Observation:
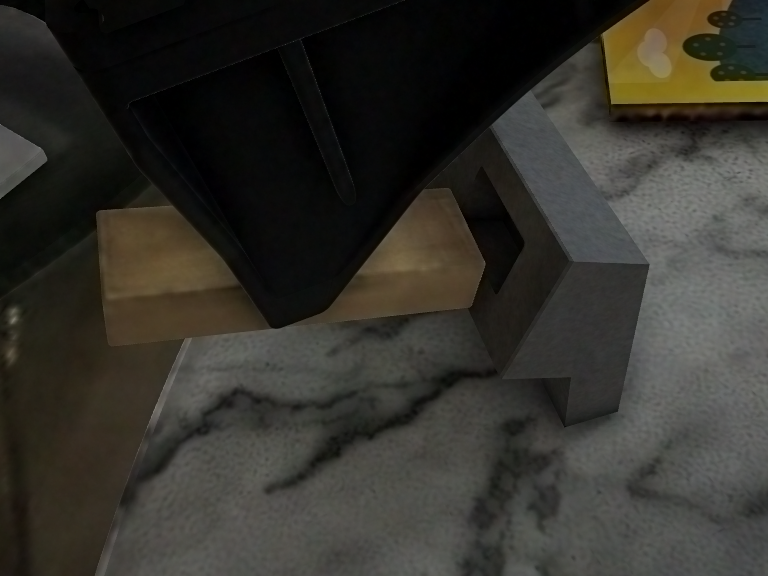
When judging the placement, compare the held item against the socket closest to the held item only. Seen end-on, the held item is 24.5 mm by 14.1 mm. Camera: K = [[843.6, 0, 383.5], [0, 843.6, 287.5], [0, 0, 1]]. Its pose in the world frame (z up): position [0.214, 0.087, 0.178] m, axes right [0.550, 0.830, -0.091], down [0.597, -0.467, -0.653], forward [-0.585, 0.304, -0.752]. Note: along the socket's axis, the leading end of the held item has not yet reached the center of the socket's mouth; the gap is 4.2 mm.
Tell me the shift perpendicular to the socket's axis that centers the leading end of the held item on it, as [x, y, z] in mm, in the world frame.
[1.2, 2.0, 5.4]

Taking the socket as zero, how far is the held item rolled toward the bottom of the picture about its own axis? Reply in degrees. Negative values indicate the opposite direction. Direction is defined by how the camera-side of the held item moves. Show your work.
Across its leading end, its midline runs from [444, 209] to [479, 286]
Matched to the socket, that would run from [444, 210] to [480, 285]
So it's rolled about 1° toward the bottom of the picture
So: 1

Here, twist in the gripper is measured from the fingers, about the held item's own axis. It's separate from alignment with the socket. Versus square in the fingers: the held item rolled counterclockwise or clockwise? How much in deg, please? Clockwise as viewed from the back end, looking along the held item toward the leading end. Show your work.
Across its leading end, its midline runs from [444, 209] to [479, 286]
Square in the fingers, that would run from [444, 209] to [480, 286]
So it's rolled about 1° clockwise
So: clockwise, 1°

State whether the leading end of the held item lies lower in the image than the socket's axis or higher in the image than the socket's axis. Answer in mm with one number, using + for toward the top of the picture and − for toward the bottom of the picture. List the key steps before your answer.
Leading end at [461, 246], socket at [488, 229]
Gap along the axis ≈ 4.2 mm
Pushed straight in, it lands at [477, 247]
Its miss has a component of 18.5 px toward the bottom of the picture
Scale that way ≈ 4.55 px/mm
Offset = 18.5 / 4.55 = 4.1 mm
So: -4.1

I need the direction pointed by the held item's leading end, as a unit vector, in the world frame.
[0.30, 0.92, -0.24]

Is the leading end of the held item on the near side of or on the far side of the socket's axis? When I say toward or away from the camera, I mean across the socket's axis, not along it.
far side

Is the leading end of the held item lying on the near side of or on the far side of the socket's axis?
far side

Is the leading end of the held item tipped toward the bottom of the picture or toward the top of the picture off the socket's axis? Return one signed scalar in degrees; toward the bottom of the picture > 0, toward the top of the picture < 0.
-7

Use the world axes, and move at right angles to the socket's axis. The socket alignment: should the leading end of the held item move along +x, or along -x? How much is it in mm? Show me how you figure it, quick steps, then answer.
Move toward the bottom of the picture ≈ -4.1 mm, along [0.53, -0.49, -0.69]
Move to the far side ≈ -4.2 mm, along [-0.80, -0.02, -0.60]
x: -4.1 × 0.53 + -4.2 × -0.8 = 1.2 mm
So: +x, 1.2 mm

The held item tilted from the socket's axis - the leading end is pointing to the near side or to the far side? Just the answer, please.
near side

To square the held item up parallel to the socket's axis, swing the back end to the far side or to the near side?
near side
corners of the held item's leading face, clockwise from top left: [450, 186], [487, 263], [472, 308], [438, 231]
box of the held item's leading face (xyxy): [438, 186, 487, 308]
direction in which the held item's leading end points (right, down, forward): [0.95, -0.09, 0.29]
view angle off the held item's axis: 68°
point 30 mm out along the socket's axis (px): [361, 222]
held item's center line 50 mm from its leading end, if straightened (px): [238, 237]
